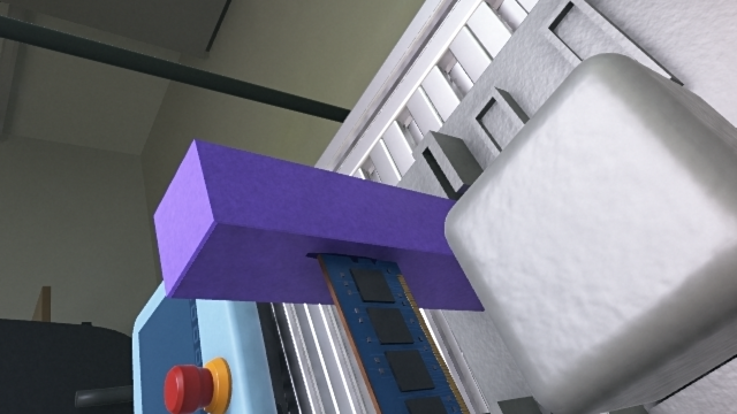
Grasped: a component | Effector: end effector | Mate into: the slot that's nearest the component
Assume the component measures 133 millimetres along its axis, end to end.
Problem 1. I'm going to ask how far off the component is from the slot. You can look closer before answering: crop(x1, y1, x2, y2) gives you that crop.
crop(230, 160, 480, 410)
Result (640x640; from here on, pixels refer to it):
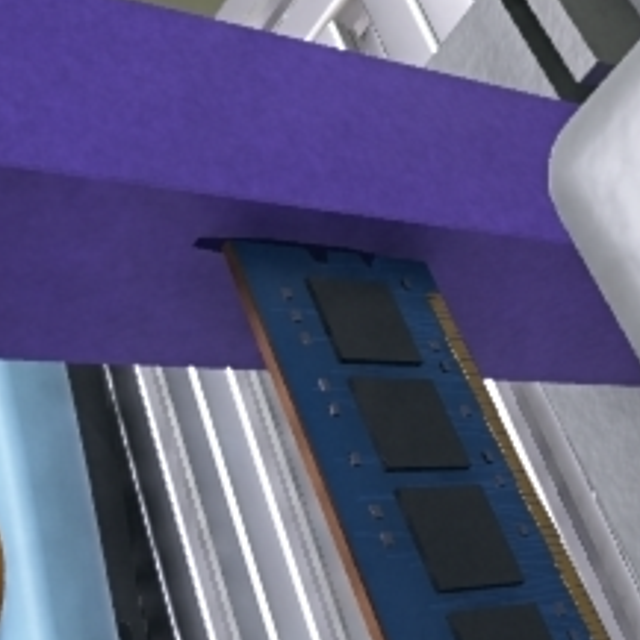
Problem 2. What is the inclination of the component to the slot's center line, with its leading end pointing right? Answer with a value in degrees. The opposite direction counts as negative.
-1
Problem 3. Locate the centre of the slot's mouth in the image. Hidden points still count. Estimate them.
(303, 254)
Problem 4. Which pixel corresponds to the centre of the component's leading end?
(329, 254)
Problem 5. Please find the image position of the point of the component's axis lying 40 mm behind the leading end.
(465, 563)
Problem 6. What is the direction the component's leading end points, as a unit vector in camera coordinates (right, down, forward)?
[-0.35, -0.73, 0.59]
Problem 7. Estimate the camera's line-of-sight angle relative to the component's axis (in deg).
59°
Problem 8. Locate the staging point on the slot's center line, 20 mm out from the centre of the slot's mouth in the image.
(362, 396)
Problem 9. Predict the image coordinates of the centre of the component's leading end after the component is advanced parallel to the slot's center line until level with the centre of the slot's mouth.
(325, 245)
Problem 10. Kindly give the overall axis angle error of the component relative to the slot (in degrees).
1°
